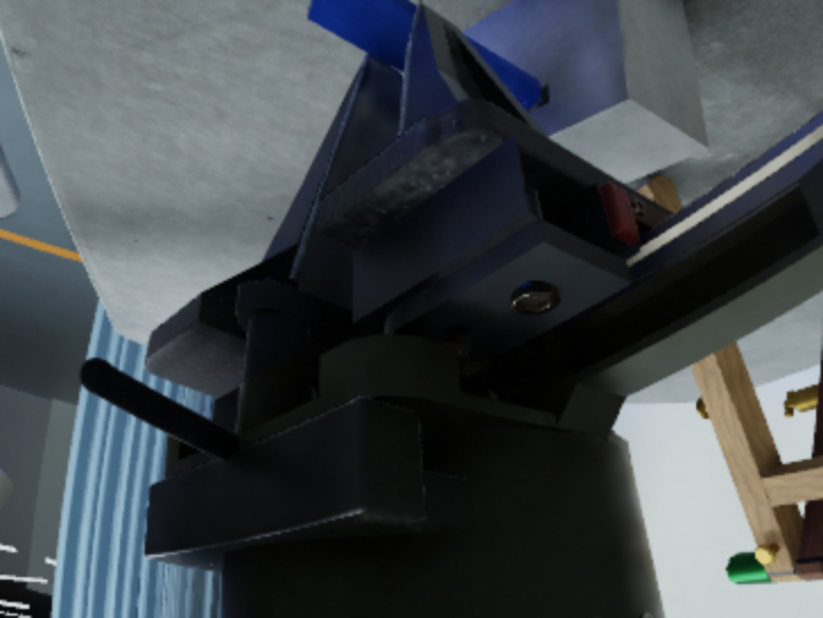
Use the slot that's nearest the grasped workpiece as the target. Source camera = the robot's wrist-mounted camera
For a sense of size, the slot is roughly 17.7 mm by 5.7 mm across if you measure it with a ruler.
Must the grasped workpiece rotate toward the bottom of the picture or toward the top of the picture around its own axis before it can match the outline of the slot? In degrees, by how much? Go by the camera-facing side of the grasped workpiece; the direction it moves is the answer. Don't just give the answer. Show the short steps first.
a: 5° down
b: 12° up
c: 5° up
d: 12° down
Across its leading end, its midline runs from (507, 119) to (543, 92)
Matched to the slot, that would run from (507, 115) to (544, 97)
So it's rolled about 12° toward the top of the picture
=> d

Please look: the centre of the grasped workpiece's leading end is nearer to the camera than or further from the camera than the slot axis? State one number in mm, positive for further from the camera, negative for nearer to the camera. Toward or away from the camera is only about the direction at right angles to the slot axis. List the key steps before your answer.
Leading end at (525, 106), slot at (524, 105)
Gap along the axis ≈ 2.6 mm
Pushed straight in, it lands at (532, 110)
Its miss has a component of 9.2 px nearer to the camera
Scale that way ≈ 2.38 px/mm
Offset = 9.2 / 2.38 = 3.9 mm
=> -3.9

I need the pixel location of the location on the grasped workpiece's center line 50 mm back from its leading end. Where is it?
(374, 19)

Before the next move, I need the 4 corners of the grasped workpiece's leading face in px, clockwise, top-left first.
(506, 113), (542, 87), (545, 98), (508, 125)

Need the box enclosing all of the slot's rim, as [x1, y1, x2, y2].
[500, 83, 549, 126]

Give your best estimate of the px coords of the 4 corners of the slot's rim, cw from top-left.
(500, 108), (548, 83), (549, 102), (500, 126)
